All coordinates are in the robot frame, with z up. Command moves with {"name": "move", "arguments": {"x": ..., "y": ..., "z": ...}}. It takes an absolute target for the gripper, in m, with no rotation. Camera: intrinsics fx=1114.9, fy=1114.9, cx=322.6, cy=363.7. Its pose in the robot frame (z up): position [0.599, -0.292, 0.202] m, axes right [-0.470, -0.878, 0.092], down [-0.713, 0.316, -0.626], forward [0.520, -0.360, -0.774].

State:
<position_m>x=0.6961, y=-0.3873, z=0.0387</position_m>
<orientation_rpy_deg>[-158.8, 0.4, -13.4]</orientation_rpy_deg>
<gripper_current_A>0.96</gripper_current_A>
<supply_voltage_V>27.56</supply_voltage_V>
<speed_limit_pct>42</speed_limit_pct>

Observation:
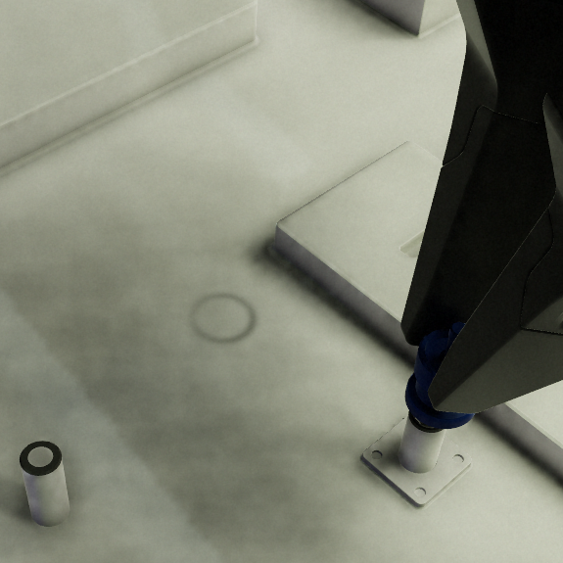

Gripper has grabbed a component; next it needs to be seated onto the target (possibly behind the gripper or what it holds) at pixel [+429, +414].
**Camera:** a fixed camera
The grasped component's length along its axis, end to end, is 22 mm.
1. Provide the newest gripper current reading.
0.96 A

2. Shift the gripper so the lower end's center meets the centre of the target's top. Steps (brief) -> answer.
Now at x=0.6961, y=-0.3873, z=0.0387
Move by x=0.0015, y=0.0005, z=-0.0061
x: 0.6961 + 0.0015 = 0.6976
y: -0.3873 + 0.0005 = -0.3868
z: 0.0387 - 0.0061 = 0.0326
Answer: {"name": "move", "arguments": {"x": 0.6976, "y": -0.3868, "z": 0.0326}}
